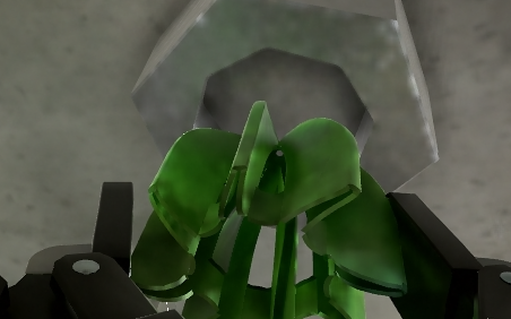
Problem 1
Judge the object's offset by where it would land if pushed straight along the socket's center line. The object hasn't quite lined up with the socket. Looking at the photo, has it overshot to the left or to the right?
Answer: It has overshot to the right.

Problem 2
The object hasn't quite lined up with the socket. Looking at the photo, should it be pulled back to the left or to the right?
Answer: It should be pulled back to the left.

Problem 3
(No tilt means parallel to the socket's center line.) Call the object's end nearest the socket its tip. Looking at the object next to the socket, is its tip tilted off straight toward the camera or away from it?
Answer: Its tip is tilted off away from the camera.

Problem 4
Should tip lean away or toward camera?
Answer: toward

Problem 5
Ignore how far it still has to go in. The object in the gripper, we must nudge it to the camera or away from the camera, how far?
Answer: Away from the camera, 2.4 mm.

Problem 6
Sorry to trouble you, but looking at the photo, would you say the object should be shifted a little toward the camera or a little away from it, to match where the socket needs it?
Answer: away

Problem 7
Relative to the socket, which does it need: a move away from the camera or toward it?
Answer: away
